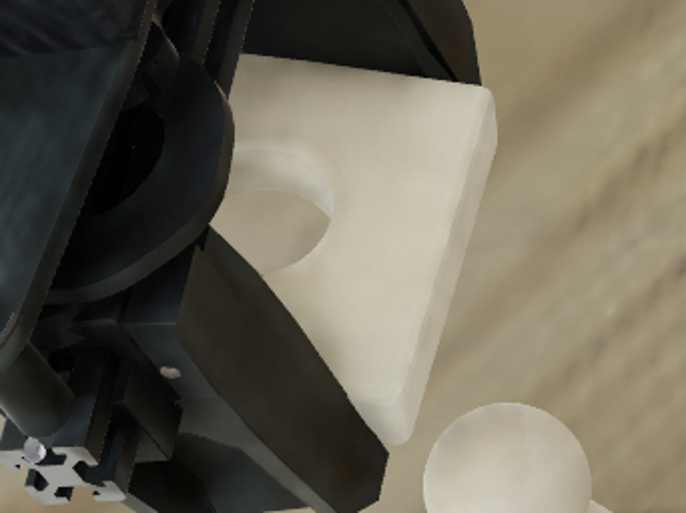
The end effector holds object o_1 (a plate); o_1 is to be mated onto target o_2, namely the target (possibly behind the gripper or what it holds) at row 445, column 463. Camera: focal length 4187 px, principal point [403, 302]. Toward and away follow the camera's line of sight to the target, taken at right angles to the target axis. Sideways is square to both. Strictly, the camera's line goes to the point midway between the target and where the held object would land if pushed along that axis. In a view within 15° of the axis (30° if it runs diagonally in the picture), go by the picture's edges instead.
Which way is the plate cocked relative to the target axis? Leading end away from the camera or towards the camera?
away
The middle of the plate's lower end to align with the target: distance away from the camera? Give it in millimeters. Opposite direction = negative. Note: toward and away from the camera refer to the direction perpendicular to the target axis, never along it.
-6.1
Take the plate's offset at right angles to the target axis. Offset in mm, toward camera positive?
-6.1 mm
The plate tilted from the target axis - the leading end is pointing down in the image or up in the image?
down
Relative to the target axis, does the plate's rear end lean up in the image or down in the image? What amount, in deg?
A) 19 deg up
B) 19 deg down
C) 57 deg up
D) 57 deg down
A
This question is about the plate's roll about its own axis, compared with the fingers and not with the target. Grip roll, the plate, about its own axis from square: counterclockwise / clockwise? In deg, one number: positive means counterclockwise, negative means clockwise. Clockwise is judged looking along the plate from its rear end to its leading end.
-3
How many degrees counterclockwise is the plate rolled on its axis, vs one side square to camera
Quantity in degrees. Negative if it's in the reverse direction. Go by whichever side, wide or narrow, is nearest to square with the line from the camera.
-23
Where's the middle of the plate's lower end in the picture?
[261, 260]
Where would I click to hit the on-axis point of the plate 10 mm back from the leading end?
[251, 210]
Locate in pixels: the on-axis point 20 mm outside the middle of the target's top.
[369, 356]
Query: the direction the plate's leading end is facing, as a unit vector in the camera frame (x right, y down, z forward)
[0.08, 0.55, 0.83]
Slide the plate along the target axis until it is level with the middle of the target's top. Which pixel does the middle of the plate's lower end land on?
[434, 425]
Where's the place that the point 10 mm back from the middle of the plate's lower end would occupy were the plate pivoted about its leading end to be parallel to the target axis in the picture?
[210, 212]
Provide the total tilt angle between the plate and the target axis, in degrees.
29
